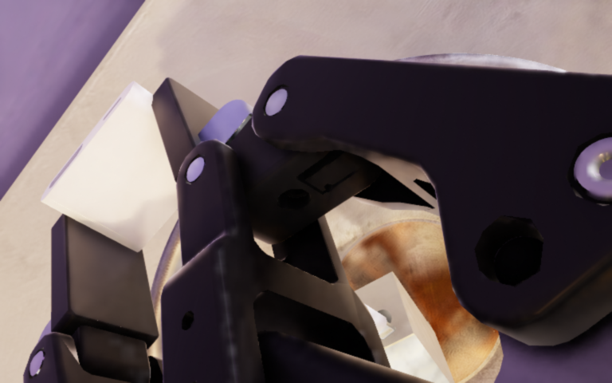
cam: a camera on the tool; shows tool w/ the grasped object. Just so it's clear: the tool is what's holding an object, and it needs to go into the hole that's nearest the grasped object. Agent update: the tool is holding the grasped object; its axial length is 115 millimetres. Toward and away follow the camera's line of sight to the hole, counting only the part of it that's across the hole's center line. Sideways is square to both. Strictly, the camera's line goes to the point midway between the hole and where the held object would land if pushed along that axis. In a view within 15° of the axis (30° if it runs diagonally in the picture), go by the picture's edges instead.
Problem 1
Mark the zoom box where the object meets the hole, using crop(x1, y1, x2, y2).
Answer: crop(340, 280, 440, 380)
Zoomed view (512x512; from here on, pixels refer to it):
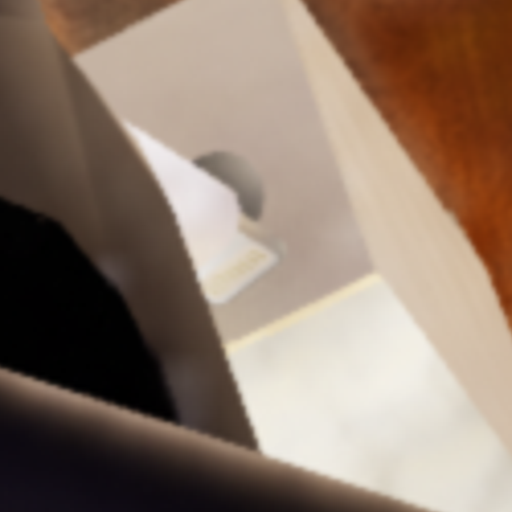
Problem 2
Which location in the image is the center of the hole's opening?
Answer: (180, 220)
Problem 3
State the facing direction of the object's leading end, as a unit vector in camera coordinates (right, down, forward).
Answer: [0.70, 0.52, 0.49]
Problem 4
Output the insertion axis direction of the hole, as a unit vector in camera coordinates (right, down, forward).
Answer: [0.53, 0.72, 0.44]
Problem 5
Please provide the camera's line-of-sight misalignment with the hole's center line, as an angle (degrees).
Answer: 47.8°
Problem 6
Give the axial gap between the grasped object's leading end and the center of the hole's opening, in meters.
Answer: 0.001 m
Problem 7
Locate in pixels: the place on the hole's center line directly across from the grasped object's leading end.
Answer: (175, 215)
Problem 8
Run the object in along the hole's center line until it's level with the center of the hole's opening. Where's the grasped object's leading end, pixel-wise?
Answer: (257, 282)
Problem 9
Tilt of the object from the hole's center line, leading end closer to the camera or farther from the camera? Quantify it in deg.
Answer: farther, 3.2°
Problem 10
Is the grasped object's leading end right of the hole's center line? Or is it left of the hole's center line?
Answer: right
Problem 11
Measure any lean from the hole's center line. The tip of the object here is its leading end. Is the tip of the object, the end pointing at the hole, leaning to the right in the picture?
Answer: Yes
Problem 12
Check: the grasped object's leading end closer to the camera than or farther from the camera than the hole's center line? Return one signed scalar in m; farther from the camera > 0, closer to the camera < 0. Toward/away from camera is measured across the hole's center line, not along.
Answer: -0.009
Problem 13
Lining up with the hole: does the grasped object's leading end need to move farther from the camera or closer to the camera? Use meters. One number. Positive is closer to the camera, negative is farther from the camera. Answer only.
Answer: -0.009
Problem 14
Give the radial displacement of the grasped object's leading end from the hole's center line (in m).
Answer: 0.009 m
